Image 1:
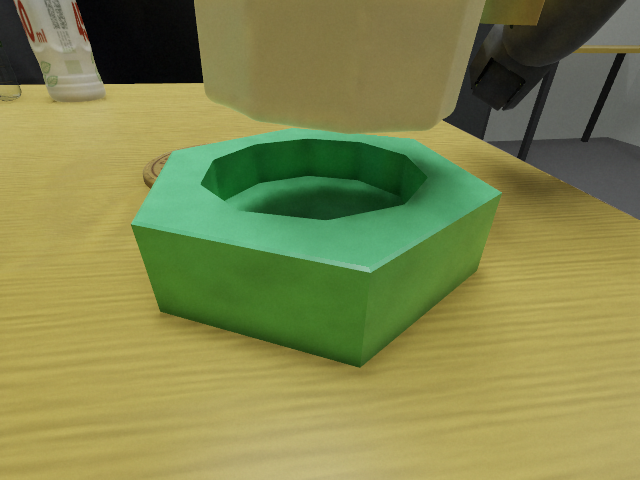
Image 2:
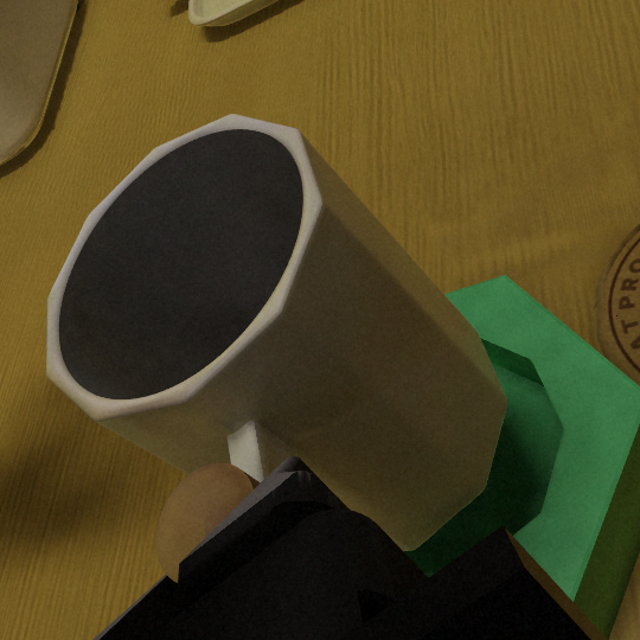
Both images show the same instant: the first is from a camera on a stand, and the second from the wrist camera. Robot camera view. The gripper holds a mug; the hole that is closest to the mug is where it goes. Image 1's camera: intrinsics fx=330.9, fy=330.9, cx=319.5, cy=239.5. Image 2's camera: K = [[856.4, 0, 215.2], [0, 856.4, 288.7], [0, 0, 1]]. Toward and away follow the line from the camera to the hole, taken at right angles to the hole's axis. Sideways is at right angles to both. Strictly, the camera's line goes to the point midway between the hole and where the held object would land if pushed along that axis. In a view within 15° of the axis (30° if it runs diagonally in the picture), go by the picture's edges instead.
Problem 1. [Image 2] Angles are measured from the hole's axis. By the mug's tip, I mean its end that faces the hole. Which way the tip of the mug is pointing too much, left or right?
It points too much to the right.

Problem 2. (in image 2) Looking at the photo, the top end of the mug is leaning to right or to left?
left

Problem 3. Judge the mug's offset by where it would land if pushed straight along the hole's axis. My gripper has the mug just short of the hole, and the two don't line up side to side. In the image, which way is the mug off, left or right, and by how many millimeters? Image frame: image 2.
Left, 6.6 mm

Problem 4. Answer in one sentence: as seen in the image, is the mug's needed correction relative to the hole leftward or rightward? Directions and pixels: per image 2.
Its needed correction is rightward.

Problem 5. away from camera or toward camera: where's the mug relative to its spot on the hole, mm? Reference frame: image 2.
toward camera, 1.1 mm

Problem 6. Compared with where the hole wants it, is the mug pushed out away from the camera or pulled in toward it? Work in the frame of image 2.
Pulled in

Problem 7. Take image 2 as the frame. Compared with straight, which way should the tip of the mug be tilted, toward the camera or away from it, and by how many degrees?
Toward the camera, 2°
